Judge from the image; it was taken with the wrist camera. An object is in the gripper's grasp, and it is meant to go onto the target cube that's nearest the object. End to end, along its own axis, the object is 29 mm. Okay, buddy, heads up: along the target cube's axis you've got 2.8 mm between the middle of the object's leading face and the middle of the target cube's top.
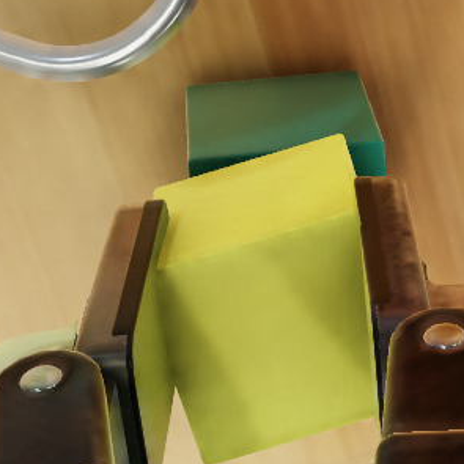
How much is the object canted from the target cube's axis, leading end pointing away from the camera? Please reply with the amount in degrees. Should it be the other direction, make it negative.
6
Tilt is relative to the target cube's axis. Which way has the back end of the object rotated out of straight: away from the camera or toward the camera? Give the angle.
Toward the camera, 6°
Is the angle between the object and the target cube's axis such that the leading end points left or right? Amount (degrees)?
3° right
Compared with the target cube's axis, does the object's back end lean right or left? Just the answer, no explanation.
Left
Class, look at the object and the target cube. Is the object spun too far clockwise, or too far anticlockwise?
anticlockwise
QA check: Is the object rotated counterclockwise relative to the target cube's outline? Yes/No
Yes
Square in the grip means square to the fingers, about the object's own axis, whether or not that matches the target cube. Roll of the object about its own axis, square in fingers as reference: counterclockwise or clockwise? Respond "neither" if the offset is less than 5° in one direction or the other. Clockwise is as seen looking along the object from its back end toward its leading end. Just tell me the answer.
Counterclockwise
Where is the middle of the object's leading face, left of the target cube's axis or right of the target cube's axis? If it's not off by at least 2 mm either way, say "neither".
Left
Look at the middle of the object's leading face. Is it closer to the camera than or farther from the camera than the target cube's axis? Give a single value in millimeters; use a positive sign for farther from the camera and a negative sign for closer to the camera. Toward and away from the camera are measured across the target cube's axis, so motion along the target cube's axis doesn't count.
-0.9
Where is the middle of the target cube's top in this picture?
(292, 238)
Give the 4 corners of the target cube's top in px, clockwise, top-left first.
(186, 160), (385, 140), (392, 312), (202, 333)
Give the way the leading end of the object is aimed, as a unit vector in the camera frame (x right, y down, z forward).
[-0.08, -0.22, 0.97]
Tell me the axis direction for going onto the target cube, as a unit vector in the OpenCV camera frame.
[-0.14, -0.31, 0.94]
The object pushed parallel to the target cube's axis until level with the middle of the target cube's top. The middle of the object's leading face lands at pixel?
(274, 236)
